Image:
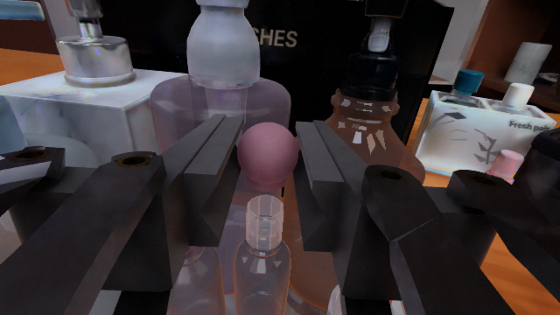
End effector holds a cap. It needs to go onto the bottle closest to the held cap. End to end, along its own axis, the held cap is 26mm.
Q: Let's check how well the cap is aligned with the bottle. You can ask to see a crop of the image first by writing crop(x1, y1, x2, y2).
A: crop(200, 100, 340, 240)
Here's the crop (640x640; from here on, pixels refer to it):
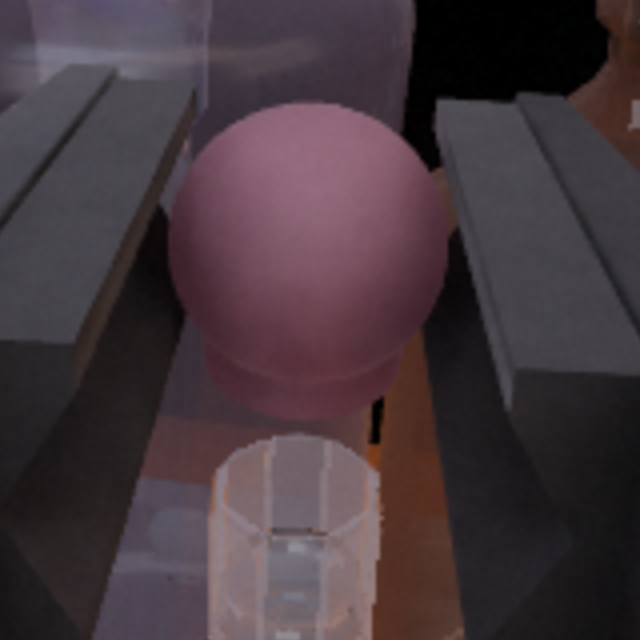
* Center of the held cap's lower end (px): (302, 354)
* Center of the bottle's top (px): (298, 485)
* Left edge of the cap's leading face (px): (202, 349)
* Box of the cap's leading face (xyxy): [202, 296, 401, 421]
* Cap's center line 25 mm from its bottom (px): (316, 126)
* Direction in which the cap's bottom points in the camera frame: [-0.08, 0.82, 0.56]
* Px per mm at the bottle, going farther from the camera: 6.4
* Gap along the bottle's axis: 16 mm
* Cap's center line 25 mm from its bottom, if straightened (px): (313, 116)
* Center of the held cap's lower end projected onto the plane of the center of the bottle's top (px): (296, 485)
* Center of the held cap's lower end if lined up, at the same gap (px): (304, 354)
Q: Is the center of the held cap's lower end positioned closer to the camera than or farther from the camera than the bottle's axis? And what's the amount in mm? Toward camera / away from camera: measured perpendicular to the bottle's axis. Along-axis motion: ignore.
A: 0 mm
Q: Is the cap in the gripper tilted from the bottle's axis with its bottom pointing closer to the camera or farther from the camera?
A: Farther
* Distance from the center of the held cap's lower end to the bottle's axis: 0 mm
